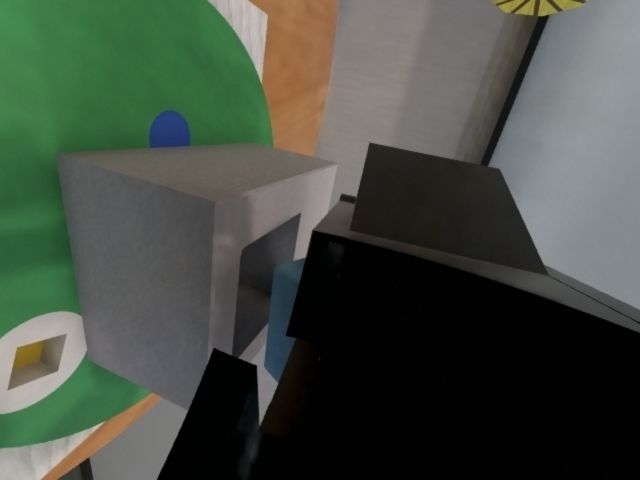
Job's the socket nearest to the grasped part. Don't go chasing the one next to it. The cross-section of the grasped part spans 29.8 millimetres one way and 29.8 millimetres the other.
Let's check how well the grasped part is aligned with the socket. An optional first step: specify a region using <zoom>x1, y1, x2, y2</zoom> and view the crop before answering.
<zoom>140, 140, 430, 430</zoom>
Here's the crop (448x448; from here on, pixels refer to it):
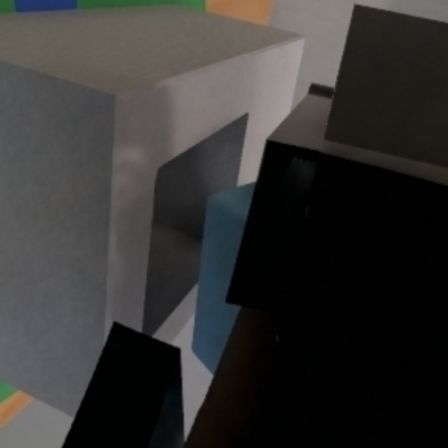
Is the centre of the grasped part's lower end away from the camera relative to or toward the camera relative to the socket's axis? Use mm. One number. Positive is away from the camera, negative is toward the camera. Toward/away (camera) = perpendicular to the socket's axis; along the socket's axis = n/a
+4
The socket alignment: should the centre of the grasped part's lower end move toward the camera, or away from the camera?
toward
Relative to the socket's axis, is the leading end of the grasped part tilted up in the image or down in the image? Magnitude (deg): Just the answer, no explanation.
up, 15.1 deg
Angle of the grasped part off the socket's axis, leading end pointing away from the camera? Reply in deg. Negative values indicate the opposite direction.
+21.6
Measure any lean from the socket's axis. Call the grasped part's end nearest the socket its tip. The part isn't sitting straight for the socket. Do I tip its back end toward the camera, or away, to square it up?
Away
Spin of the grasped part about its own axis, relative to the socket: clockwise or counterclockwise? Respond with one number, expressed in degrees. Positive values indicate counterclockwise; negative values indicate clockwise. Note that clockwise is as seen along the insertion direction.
+3.0
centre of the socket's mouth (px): [200, 218]
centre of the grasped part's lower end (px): [268, 246]
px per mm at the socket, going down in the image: 6.1
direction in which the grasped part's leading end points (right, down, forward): [-0.69, -0.41, 0.60]
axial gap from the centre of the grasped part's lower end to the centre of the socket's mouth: 12 mm
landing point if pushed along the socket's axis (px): [206, 223]
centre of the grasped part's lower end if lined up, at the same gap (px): [264, 242]
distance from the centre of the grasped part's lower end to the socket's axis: 4 mm
